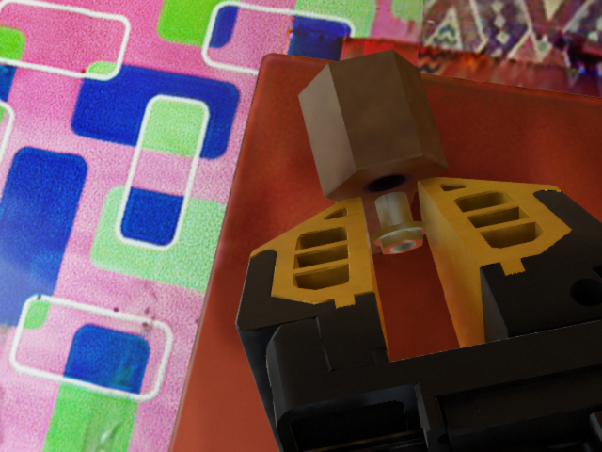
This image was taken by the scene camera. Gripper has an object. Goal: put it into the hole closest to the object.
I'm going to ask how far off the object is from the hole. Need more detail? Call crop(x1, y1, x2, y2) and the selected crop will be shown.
crop(320, 150, 430, 260)
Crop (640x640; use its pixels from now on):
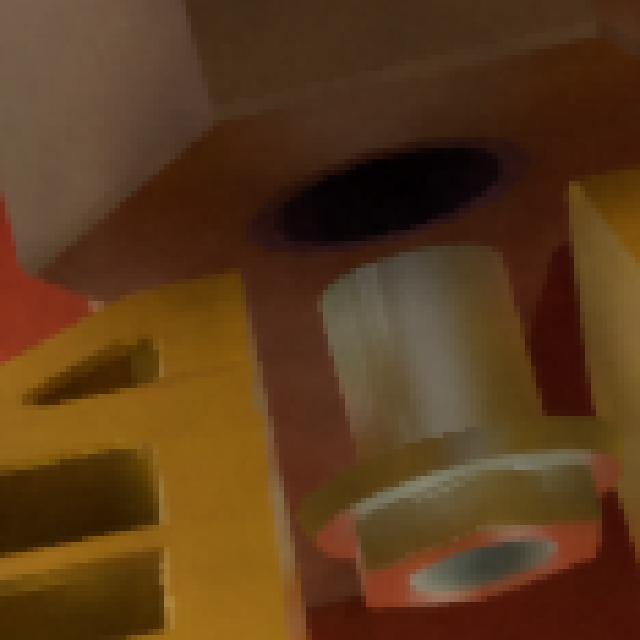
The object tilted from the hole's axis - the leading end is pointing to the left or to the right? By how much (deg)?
Right, 1°
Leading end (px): [410, 280]
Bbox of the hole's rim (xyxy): [273, 146, 503, 244]
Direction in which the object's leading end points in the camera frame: [-0.21, -0.93, 0.30]
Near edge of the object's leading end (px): [403, 252]
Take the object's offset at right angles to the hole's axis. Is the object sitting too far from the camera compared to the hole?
Yes
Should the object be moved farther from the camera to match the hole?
No
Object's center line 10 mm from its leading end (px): [467, 500]
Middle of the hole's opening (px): [388, 196]
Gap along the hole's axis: 3 mm
